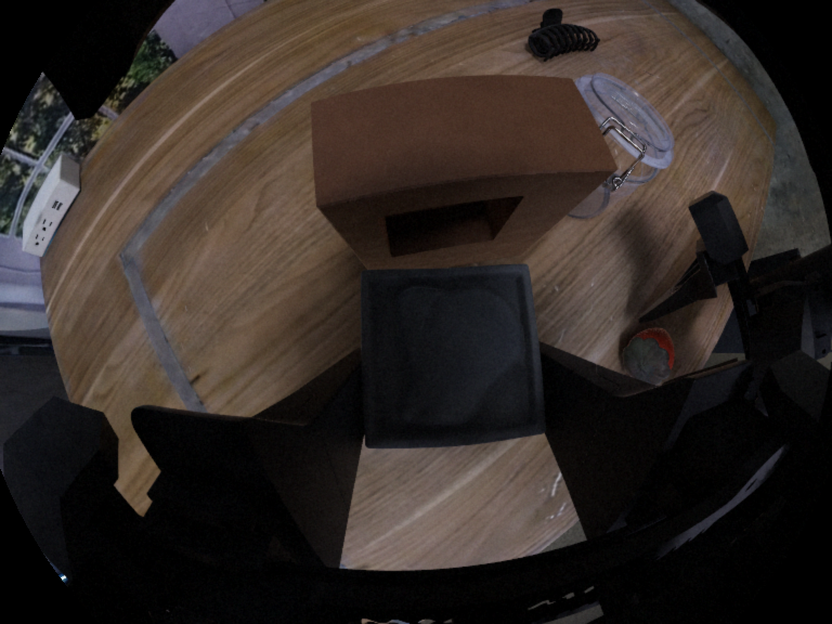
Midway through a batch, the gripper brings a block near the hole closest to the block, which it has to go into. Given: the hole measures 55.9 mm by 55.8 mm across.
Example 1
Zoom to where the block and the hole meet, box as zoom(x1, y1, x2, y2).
zoom(230, 0, 700, 470)
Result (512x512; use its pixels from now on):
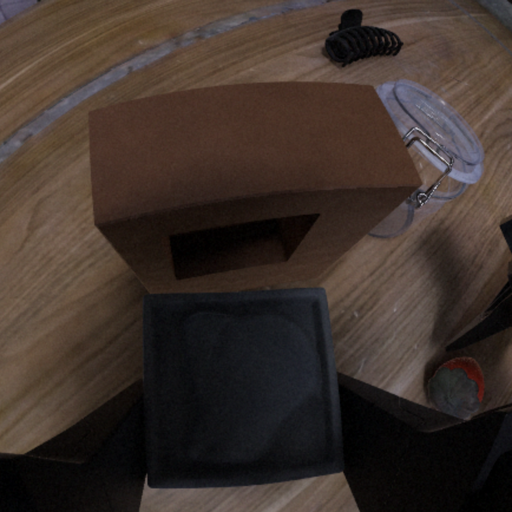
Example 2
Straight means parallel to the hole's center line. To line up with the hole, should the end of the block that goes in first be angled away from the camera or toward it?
toward
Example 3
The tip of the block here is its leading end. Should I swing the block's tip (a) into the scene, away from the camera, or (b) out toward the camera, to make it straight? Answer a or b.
b
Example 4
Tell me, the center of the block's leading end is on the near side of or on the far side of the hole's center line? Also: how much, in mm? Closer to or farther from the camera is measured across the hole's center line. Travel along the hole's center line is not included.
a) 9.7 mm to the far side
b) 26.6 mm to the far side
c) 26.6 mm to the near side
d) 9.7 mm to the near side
d
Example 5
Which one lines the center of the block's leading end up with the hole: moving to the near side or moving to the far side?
far side
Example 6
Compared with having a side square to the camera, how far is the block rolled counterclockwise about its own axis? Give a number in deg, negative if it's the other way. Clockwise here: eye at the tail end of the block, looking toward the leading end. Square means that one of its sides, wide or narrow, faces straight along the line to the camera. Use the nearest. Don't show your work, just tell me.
-5
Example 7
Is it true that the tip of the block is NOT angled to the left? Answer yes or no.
yes
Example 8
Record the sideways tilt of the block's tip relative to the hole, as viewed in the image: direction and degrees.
Right, 6°
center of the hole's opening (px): (237, 250)
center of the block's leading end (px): (230, 316)
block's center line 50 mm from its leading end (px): (239, 456)
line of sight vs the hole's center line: 71°
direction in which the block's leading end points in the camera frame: [-0.05, -0.97, 0.25]
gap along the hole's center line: 27.3 mm
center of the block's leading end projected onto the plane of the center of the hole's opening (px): (216, 247)
